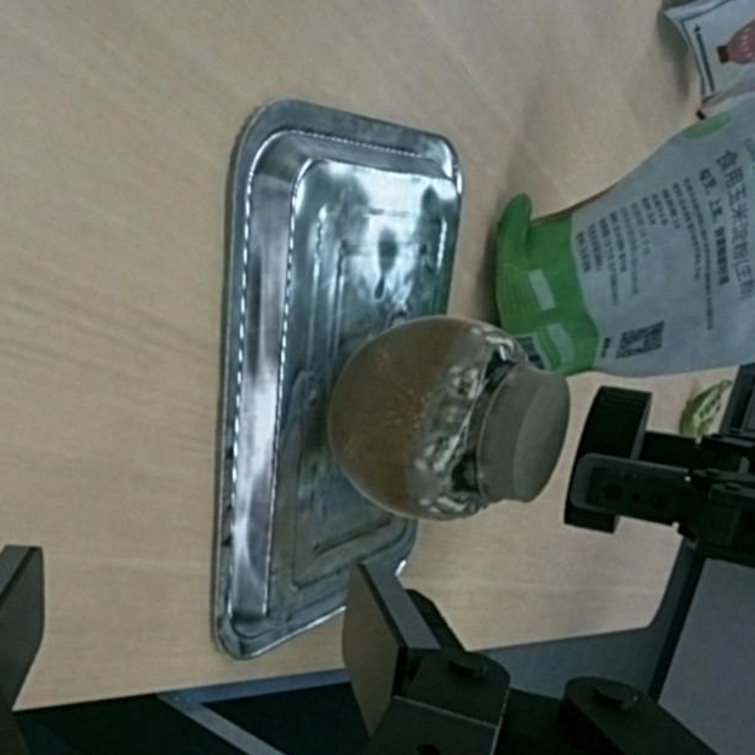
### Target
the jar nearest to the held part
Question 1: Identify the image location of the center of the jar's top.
[542, 439]
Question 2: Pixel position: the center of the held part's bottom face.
[583, 455]
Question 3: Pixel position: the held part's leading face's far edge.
[590, 457]
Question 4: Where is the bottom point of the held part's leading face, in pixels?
[565, 524]
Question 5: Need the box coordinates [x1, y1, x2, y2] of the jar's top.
[513, 373, 570, 503]
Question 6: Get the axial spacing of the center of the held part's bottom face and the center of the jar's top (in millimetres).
7.2
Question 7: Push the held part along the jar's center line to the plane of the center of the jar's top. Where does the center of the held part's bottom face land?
[566, 452]
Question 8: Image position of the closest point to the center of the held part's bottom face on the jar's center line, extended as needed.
[560, 442]
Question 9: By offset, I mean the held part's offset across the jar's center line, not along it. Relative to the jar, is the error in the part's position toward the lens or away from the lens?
Away from the lens
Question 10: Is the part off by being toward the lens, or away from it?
Away from the lens, 34.2 mm.
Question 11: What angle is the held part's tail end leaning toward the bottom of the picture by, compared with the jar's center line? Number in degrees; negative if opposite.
-1
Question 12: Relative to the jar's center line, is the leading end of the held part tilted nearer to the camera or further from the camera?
nearer
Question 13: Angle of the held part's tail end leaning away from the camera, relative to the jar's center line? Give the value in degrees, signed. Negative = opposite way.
10
